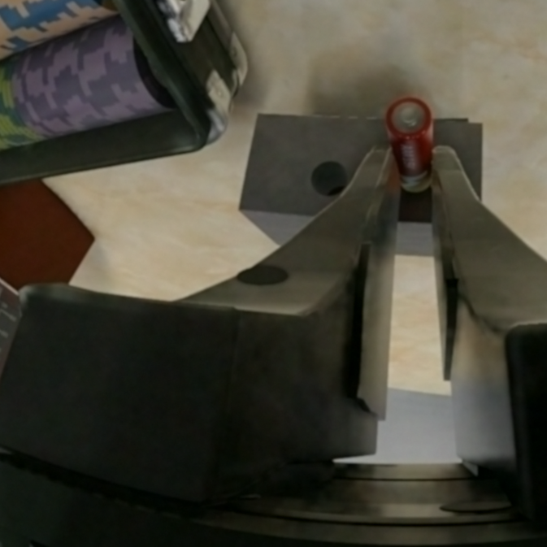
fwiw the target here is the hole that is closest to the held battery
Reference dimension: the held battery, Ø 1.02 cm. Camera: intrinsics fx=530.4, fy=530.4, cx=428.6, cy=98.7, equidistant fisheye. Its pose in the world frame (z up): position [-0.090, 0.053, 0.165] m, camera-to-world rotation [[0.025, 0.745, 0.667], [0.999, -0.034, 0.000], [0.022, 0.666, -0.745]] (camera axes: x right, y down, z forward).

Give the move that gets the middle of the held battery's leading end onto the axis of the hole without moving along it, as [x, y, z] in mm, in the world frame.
[0.6, 10.2, 1.9]
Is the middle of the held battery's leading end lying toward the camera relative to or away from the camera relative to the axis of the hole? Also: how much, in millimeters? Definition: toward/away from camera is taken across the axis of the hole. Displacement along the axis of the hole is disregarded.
away, 1.9 mm
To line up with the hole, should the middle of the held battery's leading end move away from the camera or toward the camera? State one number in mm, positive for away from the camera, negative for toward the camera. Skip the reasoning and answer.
-1.9
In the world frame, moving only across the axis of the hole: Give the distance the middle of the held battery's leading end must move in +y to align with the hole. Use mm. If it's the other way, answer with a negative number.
10.2
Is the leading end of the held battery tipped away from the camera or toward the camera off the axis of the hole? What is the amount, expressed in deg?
away, 4°
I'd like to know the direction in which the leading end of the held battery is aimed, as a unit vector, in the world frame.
[0.92, 0.00, -0.39]
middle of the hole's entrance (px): [450, 184]
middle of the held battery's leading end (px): [415, 175]
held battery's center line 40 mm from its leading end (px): [409, 122]
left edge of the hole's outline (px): [431, 185]
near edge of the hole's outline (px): [451, 203]
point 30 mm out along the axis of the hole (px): [452, 142]
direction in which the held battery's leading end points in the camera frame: [0.01, 0.43, 0.90]
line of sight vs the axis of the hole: 20°
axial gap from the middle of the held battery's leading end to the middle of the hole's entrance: 3.0 mm
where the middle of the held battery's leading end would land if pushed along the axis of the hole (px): [415, 179]
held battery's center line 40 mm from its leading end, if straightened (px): [408, 111]
